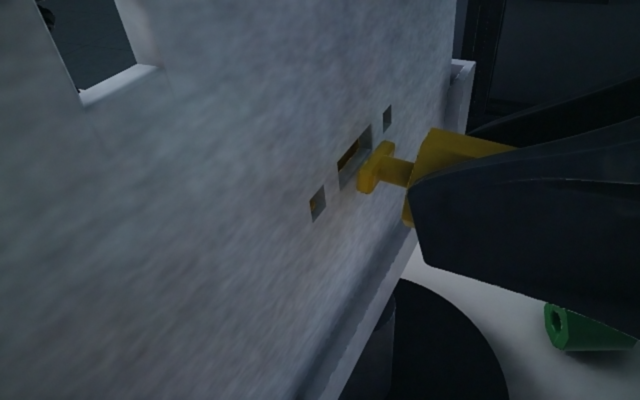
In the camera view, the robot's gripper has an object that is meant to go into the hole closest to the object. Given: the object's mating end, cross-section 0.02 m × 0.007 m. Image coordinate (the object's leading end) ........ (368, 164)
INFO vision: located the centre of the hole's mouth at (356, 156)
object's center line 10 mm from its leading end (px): (404, 173)
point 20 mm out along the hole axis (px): (425, 169)
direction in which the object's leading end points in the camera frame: [-0.90, -0.29, 0.32]
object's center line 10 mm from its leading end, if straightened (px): (403, 171)
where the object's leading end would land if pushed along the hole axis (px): (352, 160)
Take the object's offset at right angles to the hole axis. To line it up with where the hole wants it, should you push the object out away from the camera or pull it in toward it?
Push out
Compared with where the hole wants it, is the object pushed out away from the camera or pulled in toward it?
Pulled in
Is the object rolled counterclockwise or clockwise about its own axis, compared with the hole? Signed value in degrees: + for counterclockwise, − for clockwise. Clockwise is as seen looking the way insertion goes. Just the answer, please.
-6
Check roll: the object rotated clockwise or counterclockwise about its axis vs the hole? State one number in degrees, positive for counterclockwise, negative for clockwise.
-6
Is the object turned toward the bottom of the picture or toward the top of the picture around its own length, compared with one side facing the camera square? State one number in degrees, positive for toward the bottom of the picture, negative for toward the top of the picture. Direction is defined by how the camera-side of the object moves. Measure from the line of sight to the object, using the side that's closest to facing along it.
31
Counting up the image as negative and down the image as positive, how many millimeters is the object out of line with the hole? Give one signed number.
+1.5 mm
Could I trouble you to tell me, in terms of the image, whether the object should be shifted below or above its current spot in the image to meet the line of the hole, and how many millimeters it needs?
Above, 1.5 mm
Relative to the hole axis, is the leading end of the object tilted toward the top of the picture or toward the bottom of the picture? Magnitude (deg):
4° up
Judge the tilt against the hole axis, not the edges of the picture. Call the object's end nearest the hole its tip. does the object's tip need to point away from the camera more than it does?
yes
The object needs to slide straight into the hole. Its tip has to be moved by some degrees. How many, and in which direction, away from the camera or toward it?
7 degrees, away from the camera.
